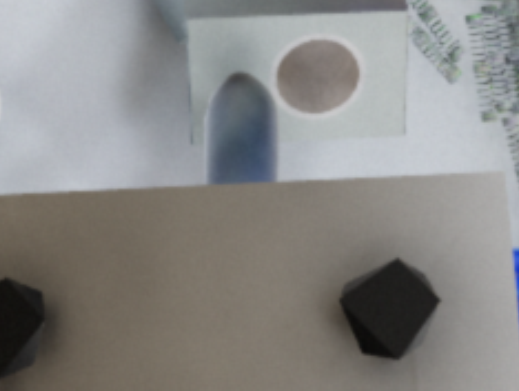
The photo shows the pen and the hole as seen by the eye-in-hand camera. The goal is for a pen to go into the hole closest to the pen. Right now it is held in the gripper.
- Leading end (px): (240, 87)
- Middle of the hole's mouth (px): (317, 77)
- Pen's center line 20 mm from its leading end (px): (241, 143)
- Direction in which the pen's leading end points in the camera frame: [-0.04, -0.33, 0.94]
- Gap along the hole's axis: 3.3 mm
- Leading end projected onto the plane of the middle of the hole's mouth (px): (240, 77)
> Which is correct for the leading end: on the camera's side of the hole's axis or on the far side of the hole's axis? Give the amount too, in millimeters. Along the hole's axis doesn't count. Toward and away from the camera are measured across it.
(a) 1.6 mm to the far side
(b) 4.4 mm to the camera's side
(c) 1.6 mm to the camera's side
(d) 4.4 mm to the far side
c
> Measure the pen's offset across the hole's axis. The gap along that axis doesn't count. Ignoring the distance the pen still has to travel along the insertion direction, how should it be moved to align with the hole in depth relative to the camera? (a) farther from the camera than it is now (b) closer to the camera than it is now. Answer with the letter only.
a
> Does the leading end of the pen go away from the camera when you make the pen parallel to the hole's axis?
No
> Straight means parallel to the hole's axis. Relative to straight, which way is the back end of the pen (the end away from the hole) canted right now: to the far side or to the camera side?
Camera side
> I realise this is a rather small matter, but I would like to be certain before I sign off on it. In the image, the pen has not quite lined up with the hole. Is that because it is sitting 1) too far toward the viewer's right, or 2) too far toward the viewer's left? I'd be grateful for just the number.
2
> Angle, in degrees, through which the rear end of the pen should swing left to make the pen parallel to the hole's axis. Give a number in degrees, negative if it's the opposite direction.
-0.9
